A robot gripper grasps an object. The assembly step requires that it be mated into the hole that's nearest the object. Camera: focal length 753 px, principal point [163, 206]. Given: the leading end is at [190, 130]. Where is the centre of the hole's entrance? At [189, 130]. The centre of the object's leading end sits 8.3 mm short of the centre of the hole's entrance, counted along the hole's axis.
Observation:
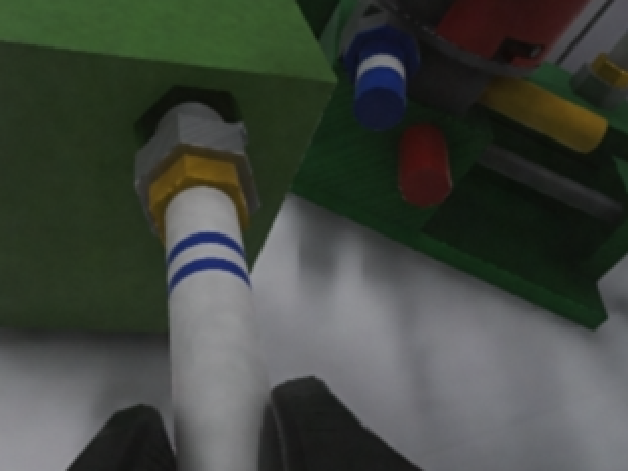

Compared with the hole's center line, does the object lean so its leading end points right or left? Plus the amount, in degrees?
Right, 3.9°
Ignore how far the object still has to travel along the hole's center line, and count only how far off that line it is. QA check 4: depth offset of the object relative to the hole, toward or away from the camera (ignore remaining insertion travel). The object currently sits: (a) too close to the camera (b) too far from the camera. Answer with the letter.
a
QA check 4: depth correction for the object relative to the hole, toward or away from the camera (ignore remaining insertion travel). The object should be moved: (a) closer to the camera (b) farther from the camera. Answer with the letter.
b
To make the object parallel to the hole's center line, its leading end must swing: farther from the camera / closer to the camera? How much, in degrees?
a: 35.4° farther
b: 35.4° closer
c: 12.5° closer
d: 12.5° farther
c
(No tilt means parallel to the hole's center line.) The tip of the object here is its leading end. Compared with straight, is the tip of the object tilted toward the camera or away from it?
The tip is tilted 12.5° away from the camera.
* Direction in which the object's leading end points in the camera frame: [-0.02, -0.54, 0.84]
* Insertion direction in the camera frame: [-0.14, -0.68, 0.71]
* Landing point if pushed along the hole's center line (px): [184, 108]
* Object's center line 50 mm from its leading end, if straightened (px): [237, 303]
